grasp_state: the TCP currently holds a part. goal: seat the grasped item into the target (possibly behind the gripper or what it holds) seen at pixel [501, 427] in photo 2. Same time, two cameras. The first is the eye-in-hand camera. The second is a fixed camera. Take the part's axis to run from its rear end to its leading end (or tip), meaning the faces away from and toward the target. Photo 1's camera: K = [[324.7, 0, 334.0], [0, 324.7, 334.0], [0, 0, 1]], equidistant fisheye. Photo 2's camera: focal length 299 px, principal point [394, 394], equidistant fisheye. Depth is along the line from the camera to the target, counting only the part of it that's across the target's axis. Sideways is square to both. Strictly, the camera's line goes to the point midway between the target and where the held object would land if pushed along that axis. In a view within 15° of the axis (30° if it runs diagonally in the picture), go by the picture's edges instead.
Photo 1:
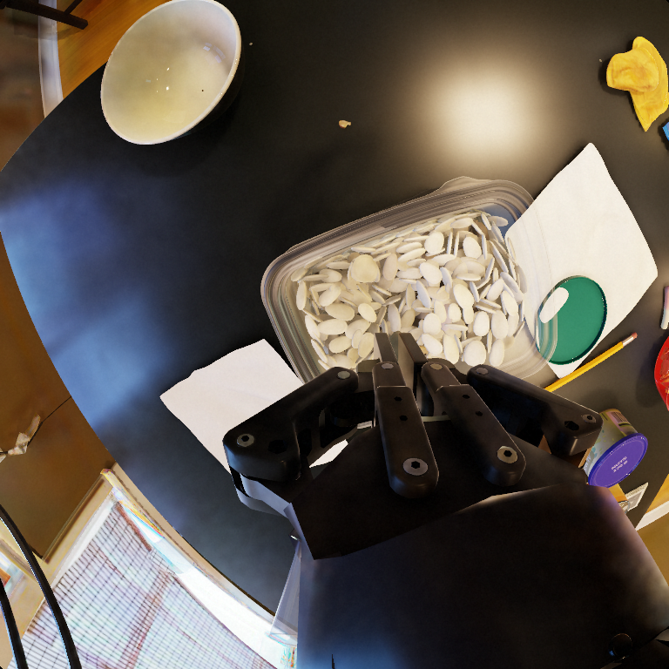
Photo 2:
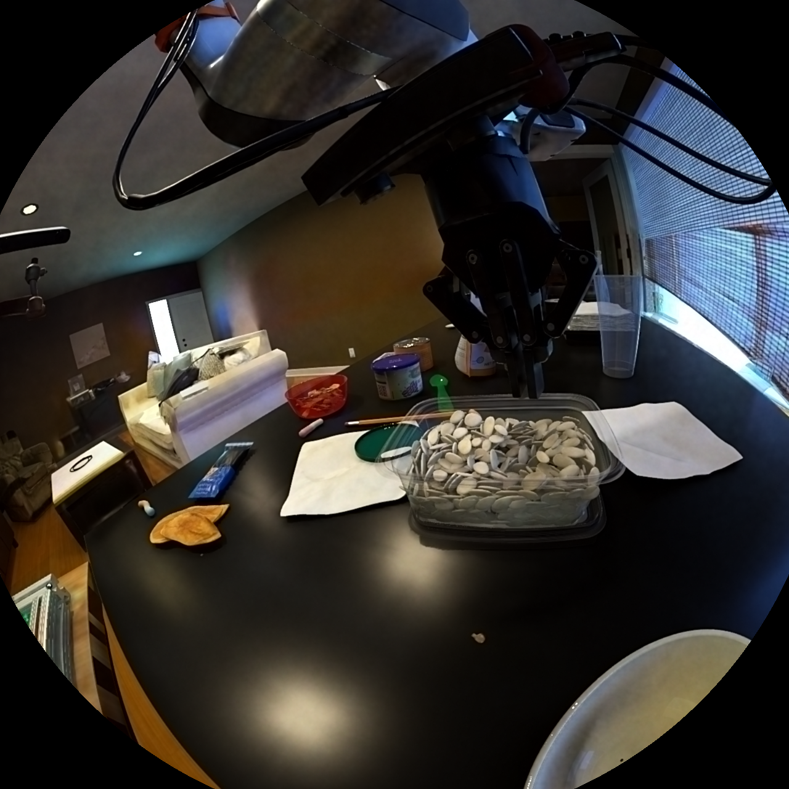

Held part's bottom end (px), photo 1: [394, 348]
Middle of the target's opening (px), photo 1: [423, 322]
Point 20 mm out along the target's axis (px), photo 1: [428, 336]
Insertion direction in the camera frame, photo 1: [0.09, -0.42, 0.90]
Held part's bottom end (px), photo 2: [526, 392]
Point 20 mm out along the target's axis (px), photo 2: [501, 405]
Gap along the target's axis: 31.9 mm
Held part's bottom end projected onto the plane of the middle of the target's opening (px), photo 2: [526, 430]
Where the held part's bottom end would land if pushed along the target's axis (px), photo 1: [391, 325]
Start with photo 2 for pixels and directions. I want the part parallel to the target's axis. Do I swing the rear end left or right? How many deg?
Right, 14°
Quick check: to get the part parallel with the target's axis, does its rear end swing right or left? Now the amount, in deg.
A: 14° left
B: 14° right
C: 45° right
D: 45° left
B
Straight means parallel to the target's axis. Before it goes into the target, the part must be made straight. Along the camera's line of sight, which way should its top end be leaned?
Away from the camera
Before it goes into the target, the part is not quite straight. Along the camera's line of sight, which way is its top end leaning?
Toward the camera
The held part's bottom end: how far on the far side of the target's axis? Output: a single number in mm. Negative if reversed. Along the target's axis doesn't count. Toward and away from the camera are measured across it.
-5.2
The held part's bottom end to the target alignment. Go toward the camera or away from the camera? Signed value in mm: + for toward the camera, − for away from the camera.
-5.2
